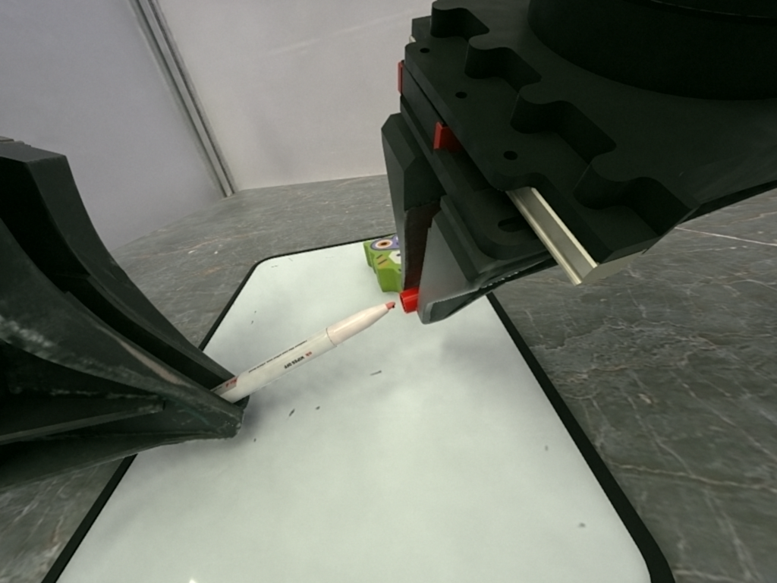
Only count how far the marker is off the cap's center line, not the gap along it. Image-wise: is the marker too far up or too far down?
Too far up
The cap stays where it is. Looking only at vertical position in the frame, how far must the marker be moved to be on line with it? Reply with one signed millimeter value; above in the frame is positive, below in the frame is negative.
-1.1 mm
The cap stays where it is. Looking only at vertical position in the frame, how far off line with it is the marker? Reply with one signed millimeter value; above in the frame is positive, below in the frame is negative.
+1.1 mm
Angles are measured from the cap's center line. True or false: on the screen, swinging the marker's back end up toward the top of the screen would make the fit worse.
False
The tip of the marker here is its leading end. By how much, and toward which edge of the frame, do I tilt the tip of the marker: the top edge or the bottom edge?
11° toward the bottom edge
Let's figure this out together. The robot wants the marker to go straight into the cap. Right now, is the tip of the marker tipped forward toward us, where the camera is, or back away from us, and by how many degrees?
Forward toward us, 9 degrees.
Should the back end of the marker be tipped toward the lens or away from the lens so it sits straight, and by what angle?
Toward the lens, 9°
